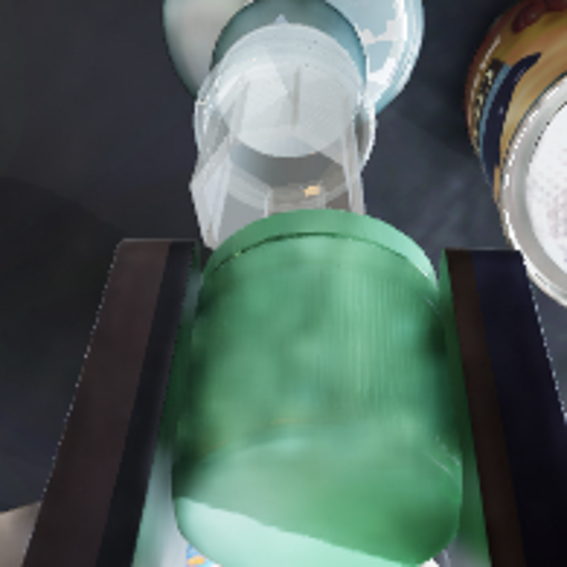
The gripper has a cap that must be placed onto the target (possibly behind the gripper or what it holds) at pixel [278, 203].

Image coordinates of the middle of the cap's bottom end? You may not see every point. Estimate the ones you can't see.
(318, 295)
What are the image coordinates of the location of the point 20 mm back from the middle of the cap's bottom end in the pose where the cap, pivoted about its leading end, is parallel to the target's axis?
(319, 450)
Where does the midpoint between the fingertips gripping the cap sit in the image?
(319, 308)
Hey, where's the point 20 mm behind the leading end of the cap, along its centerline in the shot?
(317, 485)
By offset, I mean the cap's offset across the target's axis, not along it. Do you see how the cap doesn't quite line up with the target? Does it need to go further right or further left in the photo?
It needs to go further left.
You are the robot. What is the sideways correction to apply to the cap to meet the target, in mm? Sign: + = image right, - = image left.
-5 mm
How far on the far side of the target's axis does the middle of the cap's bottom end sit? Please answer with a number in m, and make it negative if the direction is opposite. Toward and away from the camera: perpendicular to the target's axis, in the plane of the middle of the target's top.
0.004
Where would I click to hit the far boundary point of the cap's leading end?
(314, 372)
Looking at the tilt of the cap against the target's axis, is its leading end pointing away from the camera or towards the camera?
towards
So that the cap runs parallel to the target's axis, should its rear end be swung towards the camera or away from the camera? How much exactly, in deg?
towards, 12.1 deg
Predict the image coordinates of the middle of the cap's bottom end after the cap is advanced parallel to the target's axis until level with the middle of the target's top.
(318, 237)
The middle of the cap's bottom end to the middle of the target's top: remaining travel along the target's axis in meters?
0.011 m
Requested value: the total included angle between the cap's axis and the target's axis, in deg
12.1 deg
